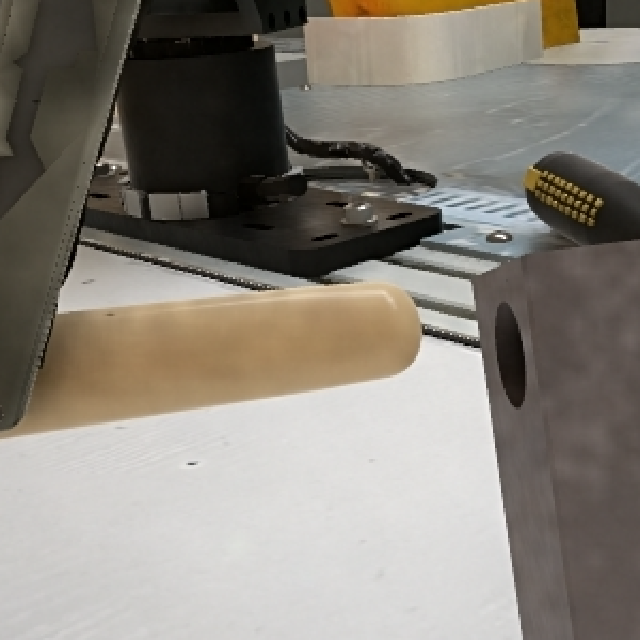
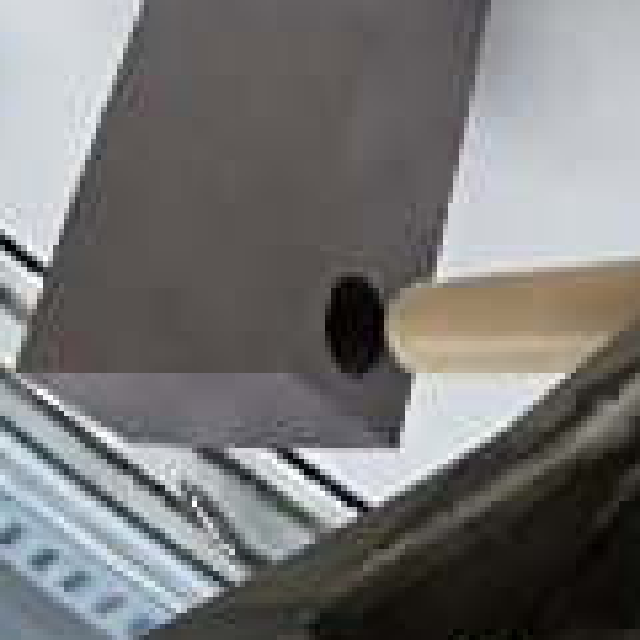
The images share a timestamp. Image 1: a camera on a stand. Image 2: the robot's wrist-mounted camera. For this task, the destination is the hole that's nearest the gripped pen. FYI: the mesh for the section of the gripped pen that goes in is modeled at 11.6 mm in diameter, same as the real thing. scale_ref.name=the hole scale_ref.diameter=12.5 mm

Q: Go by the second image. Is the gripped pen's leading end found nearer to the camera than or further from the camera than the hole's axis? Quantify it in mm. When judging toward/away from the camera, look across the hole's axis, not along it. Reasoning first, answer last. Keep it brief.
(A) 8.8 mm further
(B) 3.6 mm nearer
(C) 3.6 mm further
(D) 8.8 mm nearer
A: The second image: leading end at (397, 330), hole at (356, 326)
The first image: leading end at (418, 325), hole at (510, 355)
Let g be the gap along the axis, d the offset away from the second image's camera, and s the offset downward in the second image
s ≈ 0.7 mm
In the second image it looks 4.5 mm out along the axis: 0.82 g + 0.57 d = 4.5
In the first image it looks -4.6 mm across the axis (down is positive): 0.45 d - 0.89 s = -4.6
Solving: g = 11.6 mm, d = -8.8 mm
Answer: D

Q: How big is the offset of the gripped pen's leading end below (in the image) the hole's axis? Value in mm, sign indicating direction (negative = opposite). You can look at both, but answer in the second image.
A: 0.7

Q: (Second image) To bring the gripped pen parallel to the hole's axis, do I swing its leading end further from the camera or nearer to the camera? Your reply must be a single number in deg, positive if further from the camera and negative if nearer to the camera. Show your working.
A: If it were straight, the gripped pen would be seen about 57° from end-on
It's seen about 56° from end-on
Its tail end leans 57 - 56 = 1° nearer to the camera, so its leading end points further from the camera
Answer: -1
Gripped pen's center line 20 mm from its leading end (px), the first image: (230, 349)
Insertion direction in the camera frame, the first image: [0.96, -0.15, 0.23]
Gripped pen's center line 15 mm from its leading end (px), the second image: (518, 322)
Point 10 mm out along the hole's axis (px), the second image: (428, 322)
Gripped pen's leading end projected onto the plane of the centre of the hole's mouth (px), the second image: (312, 334)
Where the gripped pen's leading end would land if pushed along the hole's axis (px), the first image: (521, 311)

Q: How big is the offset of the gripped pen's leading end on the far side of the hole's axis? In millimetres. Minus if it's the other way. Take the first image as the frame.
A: -7.4

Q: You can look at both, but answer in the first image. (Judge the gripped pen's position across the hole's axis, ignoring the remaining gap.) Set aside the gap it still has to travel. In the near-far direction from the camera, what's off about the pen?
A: It's too near the camera.

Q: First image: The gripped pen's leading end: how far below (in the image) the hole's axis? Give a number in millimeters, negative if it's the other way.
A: -4.7

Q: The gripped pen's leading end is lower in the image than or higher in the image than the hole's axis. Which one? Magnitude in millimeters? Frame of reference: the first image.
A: Higher, 4.7 mm
